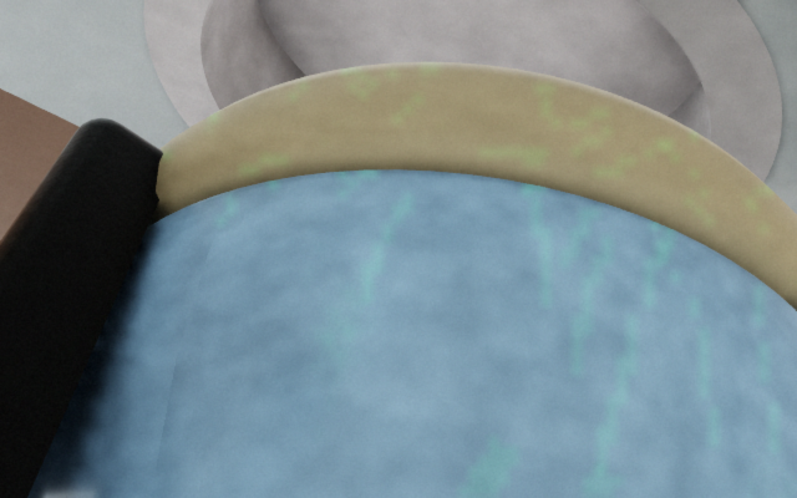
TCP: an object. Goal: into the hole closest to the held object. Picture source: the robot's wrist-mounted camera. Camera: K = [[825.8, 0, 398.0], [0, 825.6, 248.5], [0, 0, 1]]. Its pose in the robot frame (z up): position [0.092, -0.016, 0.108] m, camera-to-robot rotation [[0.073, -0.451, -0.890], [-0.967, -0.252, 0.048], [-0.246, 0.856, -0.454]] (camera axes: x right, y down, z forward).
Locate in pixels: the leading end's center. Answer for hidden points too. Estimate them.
(453, 344)
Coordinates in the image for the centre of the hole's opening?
(443, 128)
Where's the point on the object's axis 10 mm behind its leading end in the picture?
(441, 438)
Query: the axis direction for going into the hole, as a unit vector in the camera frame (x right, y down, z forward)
[0.25, -0.86, 0.45]
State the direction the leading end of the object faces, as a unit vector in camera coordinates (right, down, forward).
[0.15, -0.71, 0.69]
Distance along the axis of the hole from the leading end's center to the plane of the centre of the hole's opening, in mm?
36.3 mm
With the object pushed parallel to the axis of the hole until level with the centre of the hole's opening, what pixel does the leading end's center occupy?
(523, 51)
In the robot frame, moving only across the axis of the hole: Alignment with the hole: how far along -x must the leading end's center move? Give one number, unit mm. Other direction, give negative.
17.9
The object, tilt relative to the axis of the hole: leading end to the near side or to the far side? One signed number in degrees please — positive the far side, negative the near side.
16.3
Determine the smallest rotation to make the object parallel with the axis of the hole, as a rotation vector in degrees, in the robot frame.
[-4, -16, 0]
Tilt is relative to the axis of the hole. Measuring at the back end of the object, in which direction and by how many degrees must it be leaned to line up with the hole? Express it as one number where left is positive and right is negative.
+3.7°
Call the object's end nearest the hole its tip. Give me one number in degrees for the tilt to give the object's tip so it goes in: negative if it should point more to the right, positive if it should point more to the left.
-3.7°
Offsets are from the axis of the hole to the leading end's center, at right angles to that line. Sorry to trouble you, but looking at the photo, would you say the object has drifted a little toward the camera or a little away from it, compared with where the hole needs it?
toward
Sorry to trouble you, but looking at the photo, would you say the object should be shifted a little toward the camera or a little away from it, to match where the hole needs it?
away
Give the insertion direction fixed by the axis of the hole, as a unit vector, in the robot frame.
[0.00, 0.00, -1.00]
